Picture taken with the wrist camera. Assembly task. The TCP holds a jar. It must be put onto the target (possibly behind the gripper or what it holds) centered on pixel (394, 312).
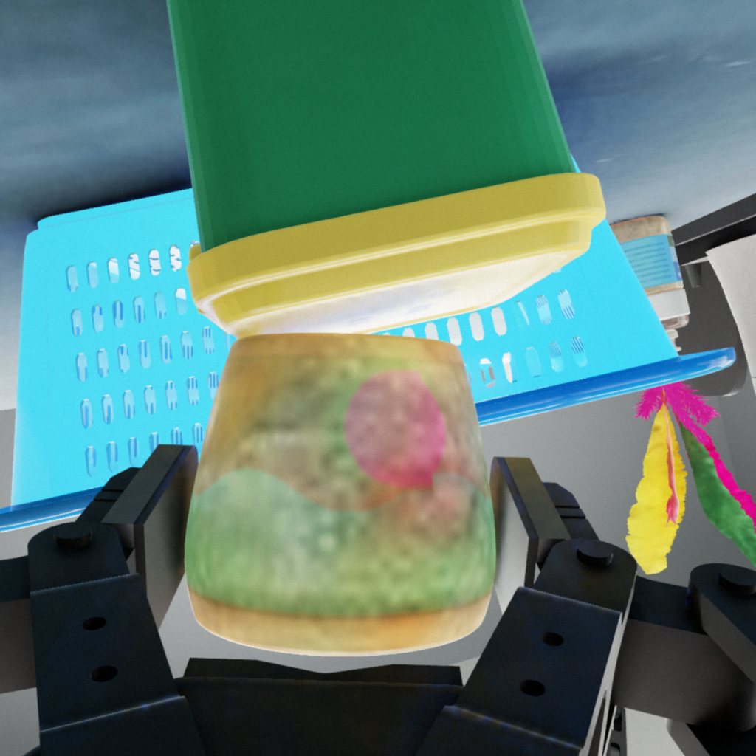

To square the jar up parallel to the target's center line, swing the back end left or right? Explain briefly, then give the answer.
Leading end at x=346, y=342
50 mm back along its center line: x=340, y=597
If it were straight, that would be at x=401, y=591
The difference has a component of 60.9 px left
At about 5.1 px/mm, that's 60.9 / 5.1 = 11.9 mm
Its back end leans asin(11.9 / 50) = 14° that way, so its leading end points right
Answer: Right

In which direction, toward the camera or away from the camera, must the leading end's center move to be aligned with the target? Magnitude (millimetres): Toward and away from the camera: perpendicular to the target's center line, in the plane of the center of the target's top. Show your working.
Leading end at x=346, y=342, target at x=394, y=312
Gap along the axis ≈ 5.0 mm
Pushed straight on, it lands at x=341, y=317
Its miss has a component of 5.8 px toward the camera
Scale that way ≈ 0.51 px/mm
Offset = 5.8 / 0.51 = 11.4 mm
Answer: Away, 11.4 mm

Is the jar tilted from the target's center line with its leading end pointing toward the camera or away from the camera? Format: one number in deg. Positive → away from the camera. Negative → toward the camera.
1
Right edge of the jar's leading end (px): x=460, y=345
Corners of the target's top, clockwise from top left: x=210, y=323, x=615, y=237, x=501, y=305, x=257, y=358
